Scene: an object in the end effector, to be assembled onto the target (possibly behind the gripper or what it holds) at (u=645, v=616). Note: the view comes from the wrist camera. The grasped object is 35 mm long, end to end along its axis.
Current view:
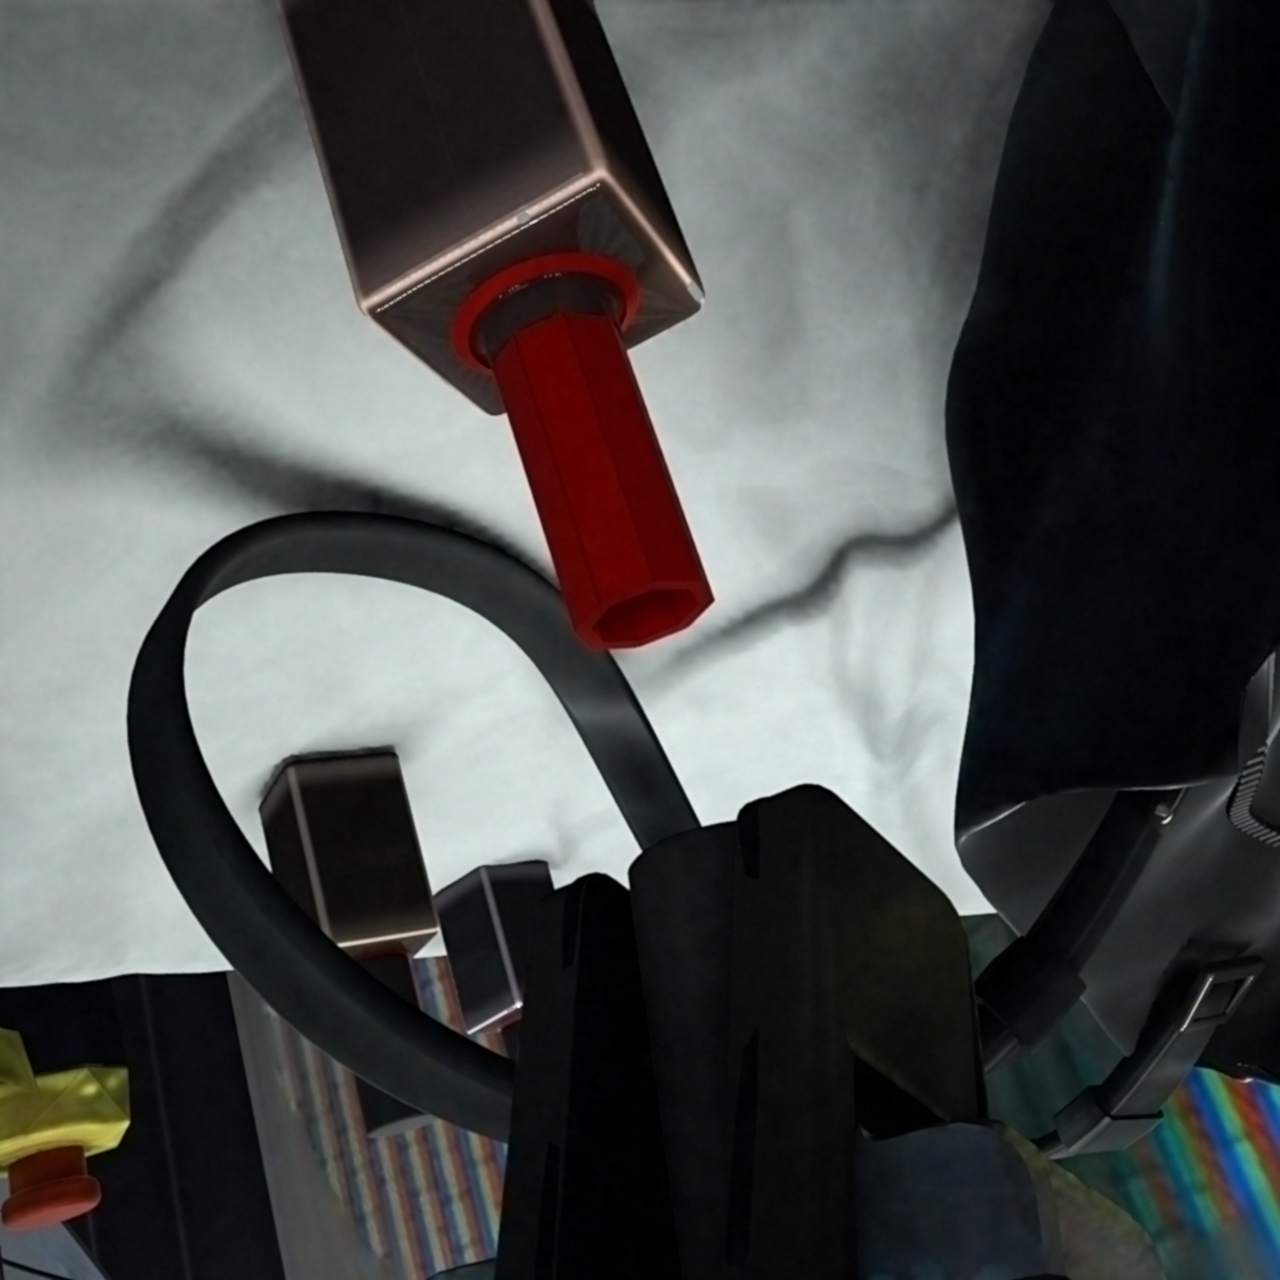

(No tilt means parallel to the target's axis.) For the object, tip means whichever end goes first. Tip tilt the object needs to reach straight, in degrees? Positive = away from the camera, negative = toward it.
-5.2°
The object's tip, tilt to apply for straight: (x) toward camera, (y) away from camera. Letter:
x
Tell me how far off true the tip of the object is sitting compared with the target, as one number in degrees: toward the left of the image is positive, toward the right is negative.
-8.5°
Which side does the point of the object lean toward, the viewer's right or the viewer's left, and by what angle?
The viewer's right, 8.5°
